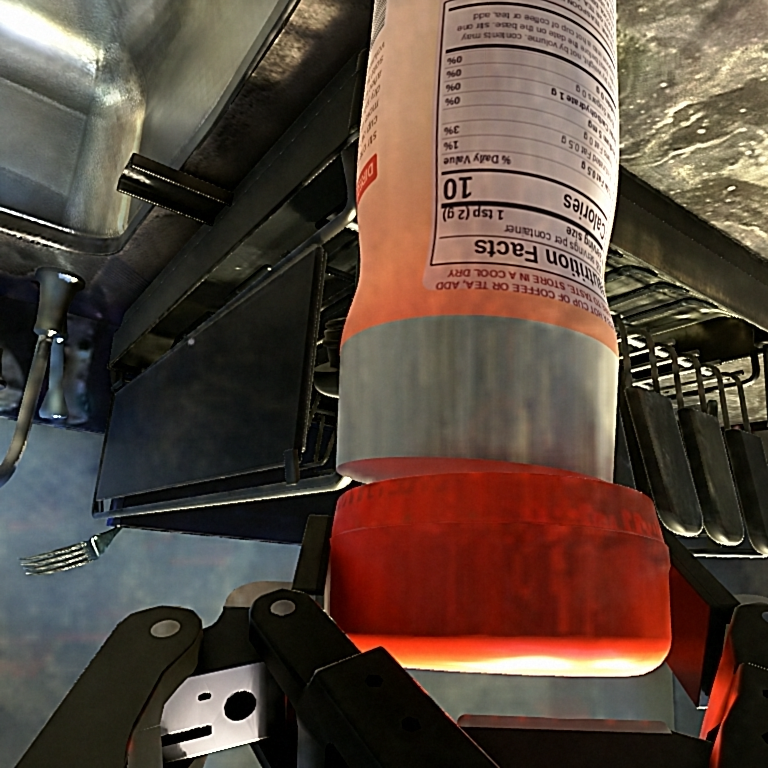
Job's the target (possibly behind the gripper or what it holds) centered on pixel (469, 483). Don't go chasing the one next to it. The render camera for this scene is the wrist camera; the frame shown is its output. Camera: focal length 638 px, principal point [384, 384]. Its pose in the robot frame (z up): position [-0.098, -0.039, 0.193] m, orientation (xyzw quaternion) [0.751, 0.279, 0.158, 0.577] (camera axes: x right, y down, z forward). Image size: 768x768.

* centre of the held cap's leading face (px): [489, 507]
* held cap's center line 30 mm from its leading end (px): [493, 645]
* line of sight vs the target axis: 81.8°
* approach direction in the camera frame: [0.09, -0.96, 0.28]
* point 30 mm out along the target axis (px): [463, 611]
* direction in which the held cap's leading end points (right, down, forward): [0.04, -0.93, 0.36]
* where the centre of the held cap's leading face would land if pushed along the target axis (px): [490, 481]

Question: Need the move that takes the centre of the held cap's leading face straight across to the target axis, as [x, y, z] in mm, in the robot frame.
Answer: [-0.3, -6.8, 0.0]

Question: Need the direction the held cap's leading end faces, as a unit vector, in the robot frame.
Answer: [0.01, -0.10, -1.00]

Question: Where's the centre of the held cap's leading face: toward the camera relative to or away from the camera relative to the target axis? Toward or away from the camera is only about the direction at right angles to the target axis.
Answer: toward

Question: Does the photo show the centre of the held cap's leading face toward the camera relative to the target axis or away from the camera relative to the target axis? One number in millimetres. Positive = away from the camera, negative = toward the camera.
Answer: -5

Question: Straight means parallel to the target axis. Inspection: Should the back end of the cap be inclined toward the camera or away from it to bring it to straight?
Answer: The back end should be inclined 4.5° away from the camera.

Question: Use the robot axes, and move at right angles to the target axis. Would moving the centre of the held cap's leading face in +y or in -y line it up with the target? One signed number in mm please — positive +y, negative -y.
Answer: -7
